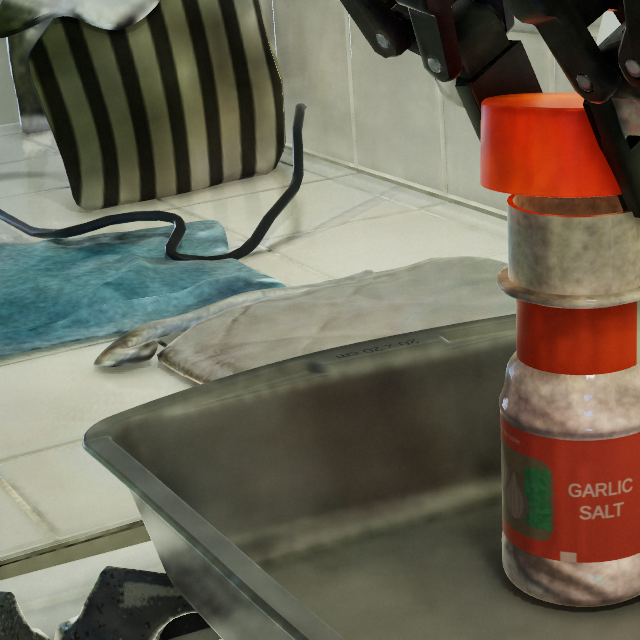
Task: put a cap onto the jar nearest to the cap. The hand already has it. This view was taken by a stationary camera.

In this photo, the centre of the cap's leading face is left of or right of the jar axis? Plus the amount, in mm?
4.5 mm left
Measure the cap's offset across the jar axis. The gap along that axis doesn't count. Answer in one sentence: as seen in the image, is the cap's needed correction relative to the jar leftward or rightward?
Its needed correction is rightward.
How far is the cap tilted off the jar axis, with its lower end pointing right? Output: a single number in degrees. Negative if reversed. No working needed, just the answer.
-3
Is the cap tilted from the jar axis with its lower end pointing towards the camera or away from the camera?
Towards
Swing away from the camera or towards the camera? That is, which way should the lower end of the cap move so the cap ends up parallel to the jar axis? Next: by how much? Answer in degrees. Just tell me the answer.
5° away
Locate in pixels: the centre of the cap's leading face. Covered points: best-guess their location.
(562, 184)
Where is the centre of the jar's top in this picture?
(579, 197)
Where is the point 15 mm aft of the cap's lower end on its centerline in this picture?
(563, 128)
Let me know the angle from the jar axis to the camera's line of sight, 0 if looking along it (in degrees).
76
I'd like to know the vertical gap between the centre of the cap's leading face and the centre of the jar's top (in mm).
3.4
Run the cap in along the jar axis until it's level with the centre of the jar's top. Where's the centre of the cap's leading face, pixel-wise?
(562, 197)
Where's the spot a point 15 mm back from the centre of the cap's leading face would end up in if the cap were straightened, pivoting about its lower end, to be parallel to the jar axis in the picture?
(561, 129)
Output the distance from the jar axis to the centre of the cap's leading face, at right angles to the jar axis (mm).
4.6
